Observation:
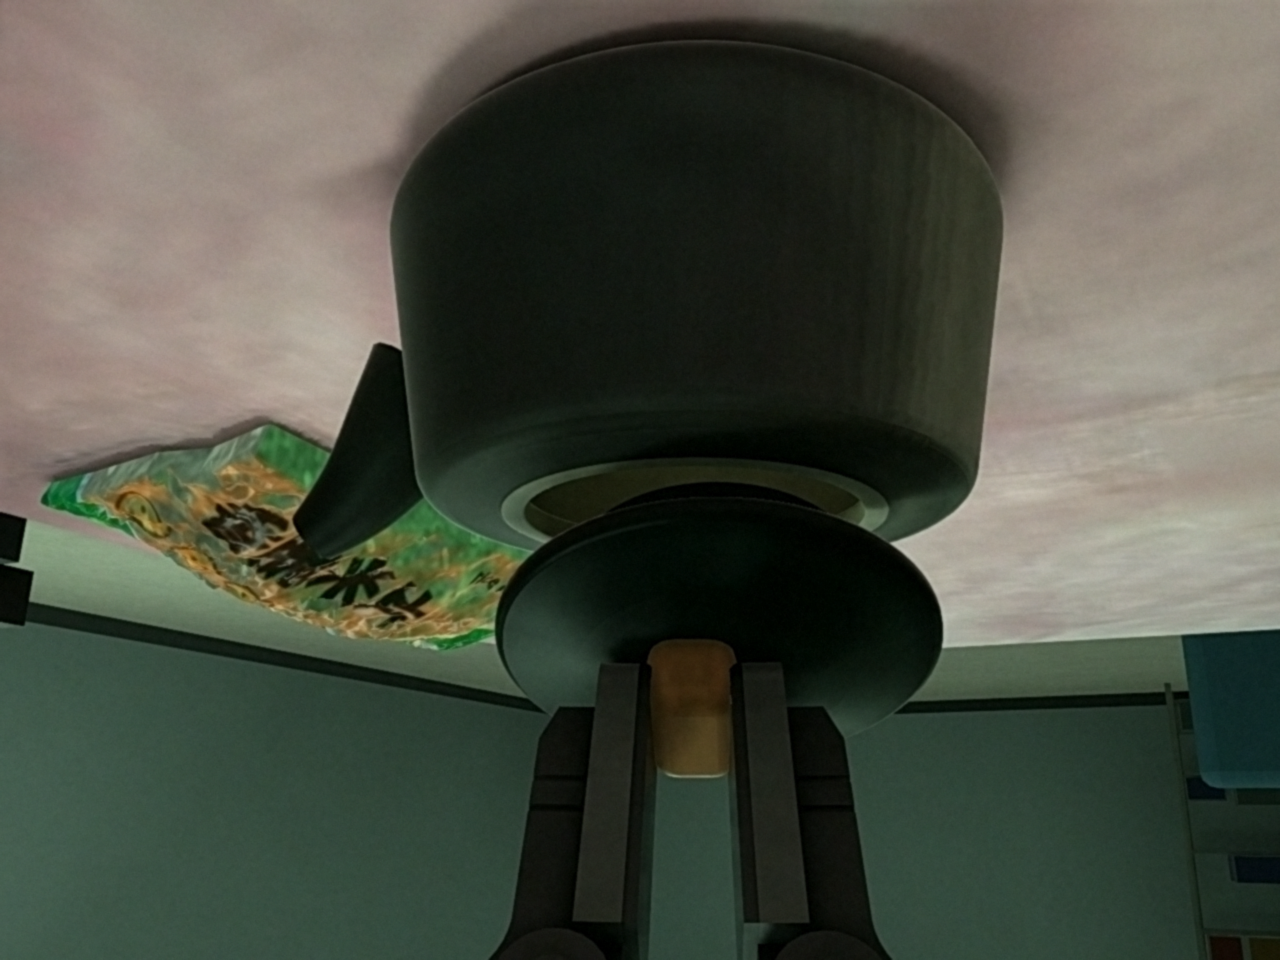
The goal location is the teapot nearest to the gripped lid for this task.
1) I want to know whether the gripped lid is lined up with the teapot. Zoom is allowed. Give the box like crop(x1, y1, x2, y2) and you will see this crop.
crop(450, 190, 1220, 960)
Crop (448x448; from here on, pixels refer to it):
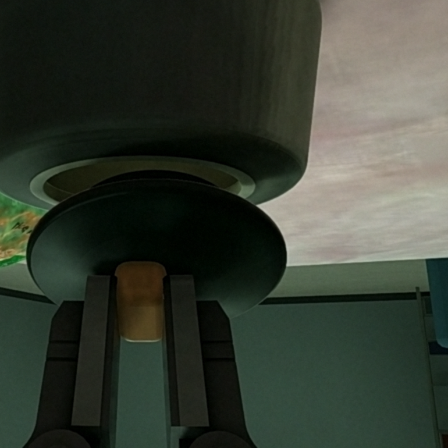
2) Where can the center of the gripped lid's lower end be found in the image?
(154,225)
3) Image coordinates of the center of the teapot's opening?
(141,191)
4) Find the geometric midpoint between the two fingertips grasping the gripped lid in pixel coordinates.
(140,326)
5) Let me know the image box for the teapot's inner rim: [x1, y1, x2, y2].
[43, 160, 240, 214]
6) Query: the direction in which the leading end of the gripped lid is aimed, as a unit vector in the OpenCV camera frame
[0.04, -0.75, 0.66]
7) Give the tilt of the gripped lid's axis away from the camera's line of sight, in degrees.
53.3
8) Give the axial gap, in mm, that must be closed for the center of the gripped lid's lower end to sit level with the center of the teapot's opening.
11.4 mm
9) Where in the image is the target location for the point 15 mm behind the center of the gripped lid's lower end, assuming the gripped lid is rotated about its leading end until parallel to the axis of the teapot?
(155,286)
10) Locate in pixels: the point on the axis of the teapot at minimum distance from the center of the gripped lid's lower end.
(141,233)
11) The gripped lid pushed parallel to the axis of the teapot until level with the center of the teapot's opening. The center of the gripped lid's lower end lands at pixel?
(154,181)
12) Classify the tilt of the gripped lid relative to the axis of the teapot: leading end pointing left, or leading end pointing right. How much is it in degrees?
0.4 deg right
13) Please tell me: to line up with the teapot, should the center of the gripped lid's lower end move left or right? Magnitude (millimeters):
3.3 mm left
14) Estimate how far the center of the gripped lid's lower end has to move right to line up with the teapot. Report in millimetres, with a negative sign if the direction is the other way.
-3.3
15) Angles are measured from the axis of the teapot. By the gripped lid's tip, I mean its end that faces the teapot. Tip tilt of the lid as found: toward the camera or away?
As found, the tip is tilted 24.2° away from the camera.
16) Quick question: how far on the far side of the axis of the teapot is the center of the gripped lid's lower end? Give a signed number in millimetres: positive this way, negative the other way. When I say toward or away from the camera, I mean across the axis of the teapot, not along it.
-9.9
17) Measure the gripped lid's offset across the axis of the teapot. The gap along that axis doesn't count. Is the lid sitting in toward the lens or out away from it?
in
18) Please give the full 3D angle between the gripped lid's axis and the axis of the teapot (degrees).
24.3
